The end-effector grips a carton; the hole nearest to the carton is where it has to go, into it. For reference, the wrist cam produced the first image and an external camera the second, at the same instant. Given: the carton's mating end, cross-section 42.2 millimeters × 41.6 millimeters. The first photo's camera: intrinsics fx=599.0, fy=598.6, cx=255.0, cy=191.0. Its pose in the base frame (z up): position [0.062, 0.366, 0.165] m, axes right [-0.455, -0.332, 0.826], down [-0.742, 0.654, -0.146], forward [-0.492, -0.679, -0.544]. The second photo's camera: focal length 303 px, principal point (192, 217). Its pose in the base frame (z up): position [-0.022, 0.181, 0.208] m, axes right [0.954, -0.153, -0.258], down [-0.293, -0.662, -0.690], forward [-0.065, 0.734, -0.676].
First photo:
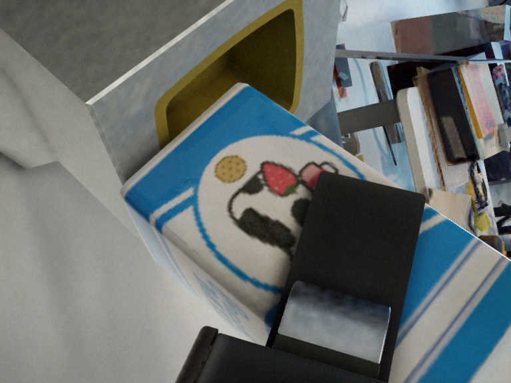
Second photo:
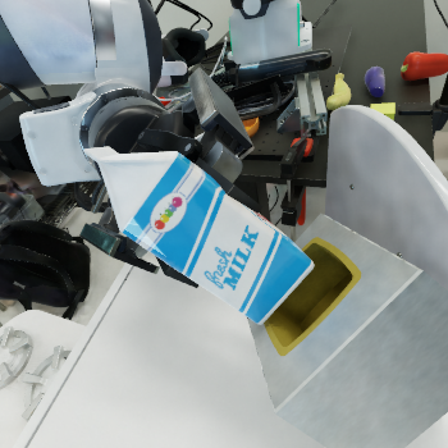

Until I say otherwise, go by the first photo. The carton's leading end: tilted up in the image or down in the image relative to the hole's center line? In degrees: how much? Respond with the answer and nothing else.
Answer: Down, 3°
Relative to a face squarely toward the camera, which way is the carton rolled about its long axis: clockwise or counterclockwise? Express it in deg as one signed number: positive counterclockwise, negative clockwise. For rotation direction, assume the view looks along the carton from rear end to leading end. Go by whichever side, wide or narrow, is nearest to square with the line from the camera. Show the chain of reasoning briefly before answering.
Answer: Across its leading end, its midline runs from (134, 228) to (245, 123)
Square to the camera, that would run from (143, 236) to (241, 111)
So it's rolled about 18° clockwise
Answer: -18
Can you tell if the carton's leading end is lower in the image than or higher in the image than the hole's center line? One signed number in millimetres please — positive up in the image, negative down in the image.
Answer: -20.0
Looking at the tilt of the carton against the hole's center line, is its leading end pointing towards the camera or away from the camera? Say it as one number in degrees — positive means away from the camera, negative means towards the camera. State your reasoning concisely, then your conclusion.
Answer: If it were straight, the carton would be seen about 62° from end-on
It's seen about 63° from end-on
Its rear end leans 63 - 62 = 1° away from the camera, so its leading end points towards the camera
Answer: -1
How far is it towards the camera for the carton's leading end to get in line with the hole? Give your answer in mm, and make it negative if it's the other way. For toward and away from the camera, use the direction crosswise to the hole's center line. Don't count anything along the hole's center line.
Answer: -1.3
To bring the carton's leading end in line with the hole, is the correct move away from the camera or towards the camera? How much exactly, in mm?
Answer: Away, 1.3 mm
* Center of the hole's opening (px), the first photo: (238, 107)
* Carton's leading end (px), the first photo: (192, 173)
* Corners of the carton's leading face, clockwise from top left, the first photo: (112, 188), (239, 74), (250, 162), (151, 259)
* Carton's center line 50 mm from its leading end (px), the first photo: (354, 299)
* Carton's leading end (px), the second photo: (275, 278)
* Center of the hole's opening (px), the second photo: (300, 289)
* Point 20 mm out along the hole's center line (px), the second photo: (266, 263)
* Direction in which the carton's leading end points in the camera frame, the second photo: [0.79, 0.58, 0.19]
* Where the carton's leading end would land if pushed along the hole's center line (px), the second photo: (279, 281)
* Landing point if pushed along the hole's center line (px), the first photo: (185, 167)
